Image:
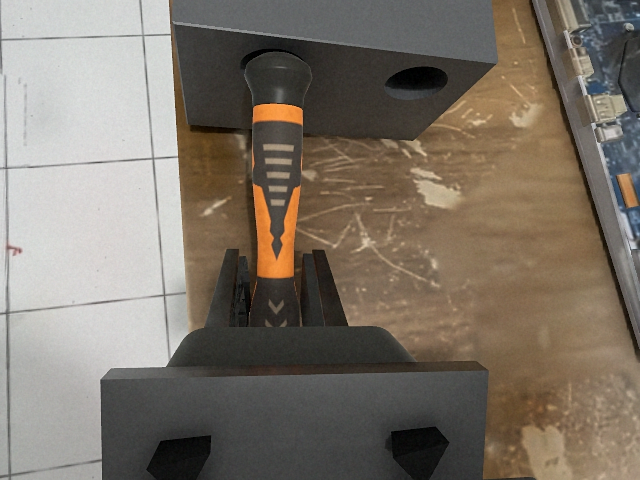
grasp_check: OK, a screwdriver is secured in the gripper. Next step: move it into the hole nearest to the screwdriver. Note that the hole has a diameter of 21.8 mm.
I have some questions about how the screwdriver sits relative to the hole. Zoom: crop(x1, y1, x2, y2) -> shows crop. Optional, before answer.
crop(140, 0, 470, 330)
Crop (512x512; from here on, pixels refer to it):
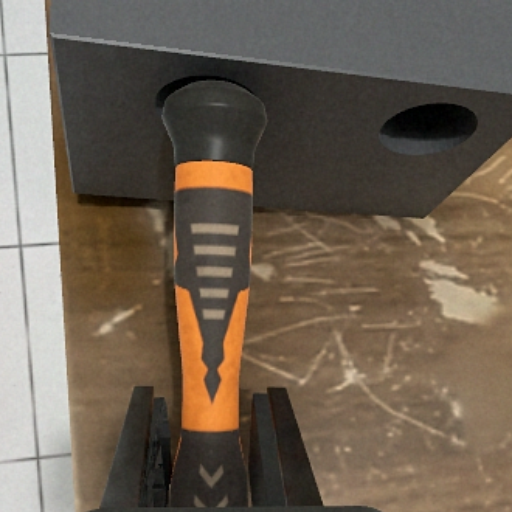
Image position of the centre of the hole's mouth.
[207, 107]
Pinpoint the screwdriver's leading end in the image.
[215, 85]
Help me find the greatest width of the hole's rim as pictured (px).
105 px
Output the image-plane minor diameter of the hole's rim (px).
59 px
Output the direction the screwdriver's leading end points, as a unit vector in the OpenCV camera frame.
[0.02, -1.00, -0.07]
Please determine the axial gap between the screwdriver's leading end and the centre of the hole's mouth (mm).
0.8 mm
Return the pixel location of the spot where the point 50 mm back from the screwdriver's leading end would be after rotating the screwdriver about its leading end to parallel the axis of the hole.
[218, 333]
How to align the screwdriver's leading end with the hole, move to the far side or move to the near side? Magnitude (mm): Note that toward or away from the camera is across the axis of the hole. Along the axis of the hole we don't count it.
far side, 9.1 mm
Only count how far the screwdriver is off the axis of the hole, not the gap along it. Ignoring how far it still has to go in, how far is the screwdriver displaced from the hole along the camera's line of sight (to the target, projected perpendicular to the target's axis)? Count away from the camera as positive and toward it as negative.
-9.1 mm
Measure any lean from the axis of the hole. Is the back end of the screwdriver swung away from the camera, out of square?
Yes
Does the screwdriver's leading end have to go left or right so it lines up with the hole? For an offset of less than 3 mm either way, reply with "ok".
ok
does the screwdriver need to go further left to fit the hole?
yes
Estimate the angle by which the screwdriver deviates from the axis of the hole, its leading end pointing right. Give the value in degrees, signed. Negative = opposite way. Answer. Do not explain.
+2
